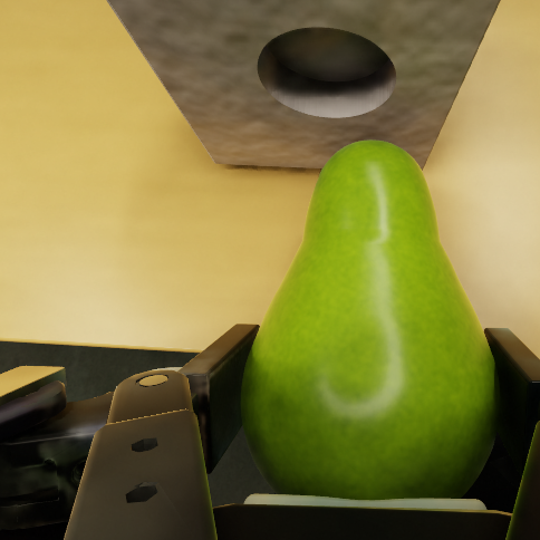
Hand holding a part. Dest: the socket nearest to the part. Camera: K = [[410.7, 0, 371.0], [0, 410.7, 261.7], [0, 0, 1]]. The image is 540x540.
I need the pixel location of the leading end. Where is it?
[372, 144]

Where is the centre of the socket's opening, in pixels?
[327, 79]

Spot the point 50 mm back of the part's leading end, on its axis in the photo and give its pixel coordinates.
[371, 325]

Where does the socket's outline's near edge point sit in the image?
[324, 26]

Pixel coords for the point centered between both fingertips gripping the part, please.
[370, 354]

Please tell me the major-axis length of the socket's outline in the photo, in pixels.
139 px

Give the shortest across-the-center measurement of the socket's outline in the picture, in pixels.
89 px

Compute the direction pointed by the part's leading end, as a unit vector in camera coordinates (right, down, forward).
[0.00, -1.00, 0.03]

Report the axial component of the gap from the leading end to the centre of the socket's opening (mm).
12.8 mm

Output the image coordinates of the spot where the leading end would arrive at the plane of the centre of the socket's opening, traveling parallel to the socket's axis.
[372, 103]

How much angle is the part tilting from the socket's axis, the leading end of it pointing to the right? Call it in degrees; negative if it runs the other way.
-1

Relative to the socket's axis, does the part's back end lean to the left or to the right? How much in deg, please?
Right, 1°

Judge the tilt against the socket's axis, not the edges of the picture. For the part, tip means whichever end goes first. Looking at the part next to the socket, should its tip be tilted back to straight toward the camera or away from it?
Its tip should be tilted back away from the camera.

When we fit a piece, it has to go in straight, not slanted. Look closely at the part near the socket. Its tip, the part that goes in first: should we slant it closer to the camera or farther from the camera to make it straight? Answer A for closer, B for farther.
B

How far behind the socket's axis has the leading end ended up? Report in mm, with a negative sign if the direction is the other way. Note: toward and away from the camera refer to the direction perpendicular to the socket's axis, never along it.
9.4

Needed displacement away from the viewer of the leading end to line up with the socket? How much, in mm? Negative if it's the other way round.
-9.4

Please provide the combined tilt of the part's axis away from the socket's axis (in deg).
10°
